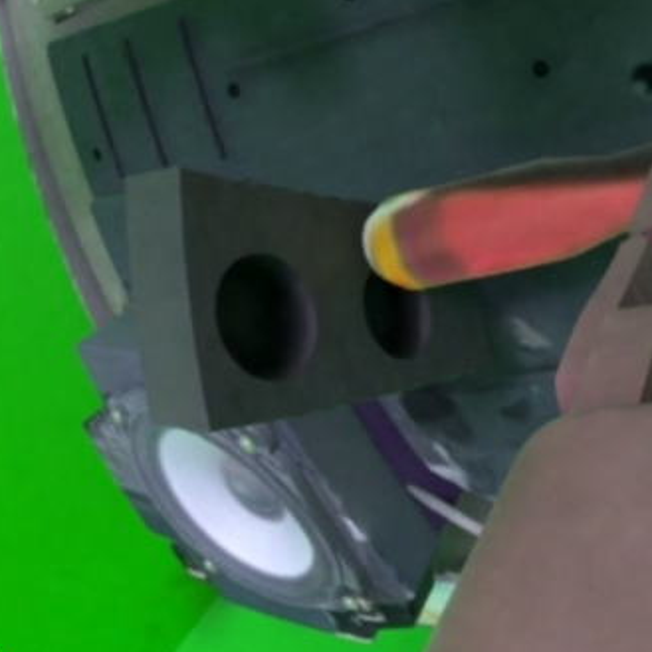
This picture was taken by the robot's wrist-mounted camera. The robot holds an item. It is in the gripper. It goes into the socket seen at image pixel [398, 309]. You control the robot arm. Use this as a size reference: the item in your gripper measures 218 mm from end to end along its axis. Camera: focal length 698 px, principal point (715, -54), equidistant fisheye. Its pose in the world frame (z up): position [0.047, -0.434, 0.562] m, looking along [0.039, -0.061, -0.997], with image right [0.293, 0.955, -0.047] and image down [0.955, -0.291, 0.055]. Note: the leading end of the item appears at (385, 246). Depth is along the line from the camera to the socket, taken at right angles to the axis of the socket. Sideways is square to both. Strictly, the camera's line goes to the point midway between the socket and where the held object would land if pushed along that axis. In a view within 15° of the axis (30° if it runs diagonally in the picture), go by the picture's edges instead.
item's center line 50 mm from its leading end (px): (536, 216)
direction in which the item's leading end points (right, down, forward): [-0.95, 0.30, 0.05]
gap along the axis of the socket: 1.0 mm
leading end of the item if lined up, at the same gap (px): (401, 308)
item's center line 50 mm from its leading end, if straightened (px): (536, 219)
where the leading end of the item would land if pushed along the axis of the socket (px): (383, 247)
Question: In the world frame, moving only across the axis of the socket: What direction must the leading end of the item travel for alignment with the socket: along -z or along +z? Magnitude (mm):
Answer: +z, 6.0 mm
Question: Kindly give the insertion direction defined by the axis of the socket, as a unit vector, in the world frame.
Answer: [0.00, -1.00, 0.00]
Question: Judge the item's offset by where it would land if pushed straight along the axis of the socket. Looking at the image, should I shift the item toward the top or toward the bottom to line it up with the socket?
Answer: Shift it toward the bottom of the image.
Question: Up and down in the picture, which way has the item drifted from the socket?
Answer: Up
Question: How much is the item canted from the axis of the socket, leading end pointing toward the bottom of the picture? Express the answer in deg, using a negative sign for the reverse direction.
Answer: 1
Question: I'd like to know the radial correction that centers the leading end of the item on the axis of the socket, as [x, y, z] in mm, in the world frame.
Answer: [17.8, 0.0, 6.0]
